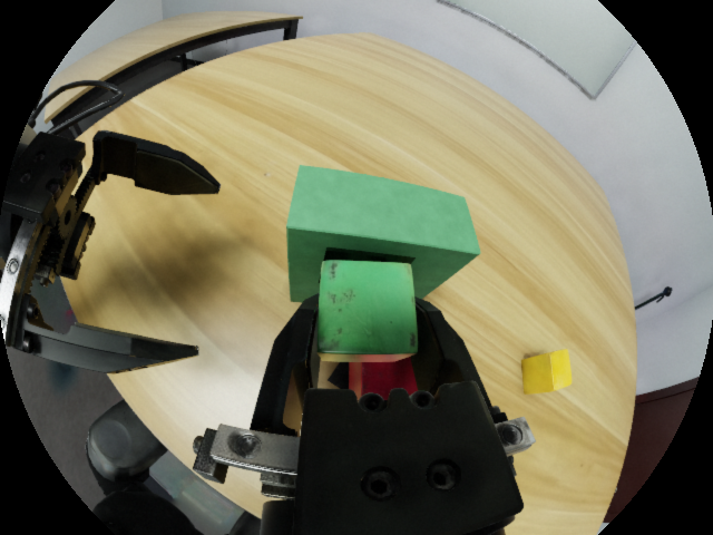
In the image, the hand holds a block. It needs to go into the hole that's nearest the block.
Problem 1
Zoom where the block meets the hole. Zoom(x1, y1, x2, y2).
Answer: zoom(260, 150, 500, 390)
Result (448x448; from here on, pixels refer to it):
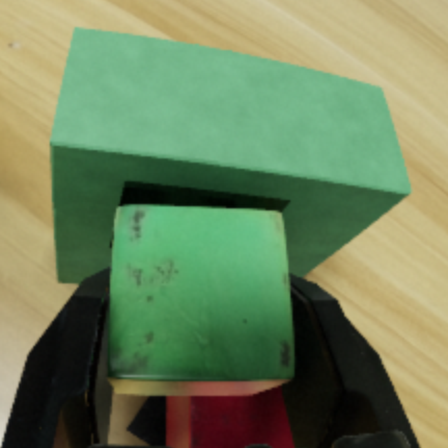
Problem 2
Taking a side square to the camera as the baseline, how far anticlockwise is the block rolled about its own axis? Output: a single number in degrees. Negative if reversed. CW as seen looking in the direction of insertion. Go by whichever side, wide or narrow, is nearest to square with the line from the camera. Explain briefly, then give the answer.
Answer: Across its leading end, its midline runs from (117, 237) to (263, 242)
Square to the camera, that would run from (118, 240) to (265, 239)
So it's rolled about 7° clockwise
Answer: -7
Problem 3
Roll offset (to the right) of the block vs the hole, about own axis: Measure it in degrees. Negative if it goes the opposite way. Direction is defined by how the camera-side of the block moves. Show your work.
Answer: Across its leading end, its midline runs from (117, 237) to (263, 242)
Matched to the hole, that would run from (118, 233) to (260, 246)
So it's rolled about 8° to the left
Answer: -8
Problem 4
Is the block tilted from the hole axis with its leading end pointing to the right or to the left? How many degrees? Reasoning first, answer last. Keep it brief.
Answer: Leading end at (191, 240)
30 mm back along its center line: (192, 352)
If it were straight, that would be at (192, 352)
The difference has a component of 0.3 px to the right
At about 4.07 px/mm, that's 0.3 / 4.07 = 0.1 mm
Its tail end leans asin(0.1 / 30) = 0° that way
Answer: 0 degrees
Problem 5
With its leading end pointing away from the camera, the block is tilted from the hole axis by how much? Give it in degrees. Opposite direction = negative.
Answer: 0
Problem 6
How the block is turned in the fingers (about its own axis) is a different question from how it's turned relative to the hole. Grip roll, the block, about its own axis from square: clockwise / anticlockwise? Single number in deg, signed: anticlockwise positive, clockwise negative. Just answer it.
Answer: -2
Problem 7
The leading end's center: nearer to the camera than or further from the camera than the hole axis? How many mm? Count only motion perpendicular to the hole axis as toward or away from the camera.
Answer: nearer, 8.3 mm
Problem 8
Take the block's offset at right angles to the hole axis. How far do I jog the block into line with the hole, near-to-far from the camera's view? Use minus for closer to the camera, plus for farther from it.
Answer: +8.3 mm
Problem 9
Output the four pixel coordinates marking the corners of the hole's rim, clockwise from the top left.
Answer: (124, 180), (292, 200), (238, 260), (109, 248)
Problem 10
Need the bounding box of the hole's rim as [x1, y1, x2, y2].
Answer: [109, 180, 292, 260]
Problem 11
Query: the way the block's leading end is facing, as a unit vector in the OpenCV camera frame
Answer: [0.00, -0.90, 0.44]
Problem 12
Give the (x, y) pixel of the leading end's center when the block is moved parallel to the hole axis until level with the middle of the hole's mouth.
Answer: (191, 214)
